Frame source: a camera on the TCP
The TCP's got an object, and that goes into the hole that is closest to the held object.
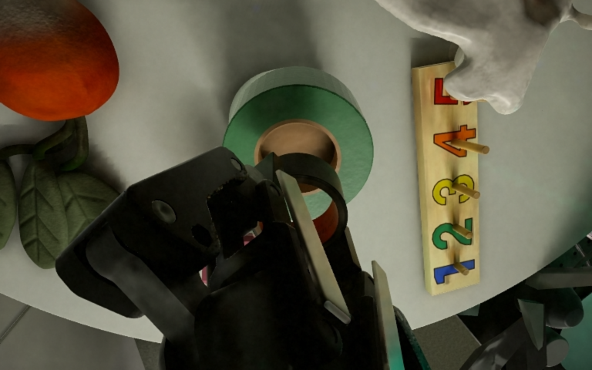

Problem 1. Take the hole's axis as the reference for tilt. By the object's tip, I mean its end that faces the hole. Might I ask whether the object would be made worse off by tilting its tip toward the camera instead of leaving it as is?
No
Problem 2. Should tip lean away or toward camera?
toward
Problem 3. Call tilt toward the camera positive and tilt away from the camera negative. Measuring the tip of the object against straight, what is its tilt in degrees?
-3°
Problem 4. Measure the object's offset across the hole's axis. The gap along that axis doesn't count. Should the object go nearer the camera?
Yes
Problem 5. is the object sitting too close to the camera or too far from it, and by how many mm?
too far from the camera, 3.0 mm
